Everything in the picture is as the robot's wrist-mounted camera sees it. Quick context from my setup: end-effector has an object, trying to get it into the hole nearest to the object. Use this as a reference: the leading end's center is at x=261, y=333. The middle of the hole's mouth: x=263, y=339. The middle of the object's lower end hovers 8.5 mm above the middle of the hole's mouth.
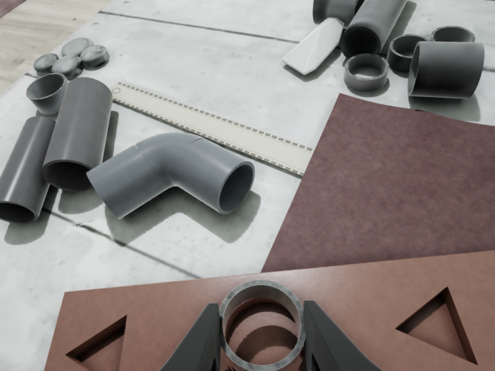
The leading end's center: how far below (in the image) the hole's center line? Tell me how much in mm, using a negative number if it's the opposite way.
-0.2
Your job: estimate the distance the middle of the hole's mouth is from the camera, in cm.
13.2 cm
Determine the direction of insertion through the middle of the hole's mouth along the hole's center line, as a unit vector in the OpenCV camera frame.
[0.14, 0.57, 0.81]
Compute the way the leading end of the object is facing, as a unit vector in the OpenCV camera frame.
[0.03, 0.63, 0.77]
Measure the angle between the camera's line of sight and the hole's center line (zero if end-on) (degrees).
12°
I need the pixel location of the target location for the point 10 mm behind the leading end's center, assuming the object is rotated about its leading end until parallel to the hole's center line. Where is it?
x=257, y=325
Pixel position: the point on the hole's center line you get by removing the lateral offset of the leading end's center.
x=261, y=333
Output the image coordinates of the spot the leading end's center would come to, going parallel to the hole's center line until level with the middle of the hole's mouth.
x=264, y=338
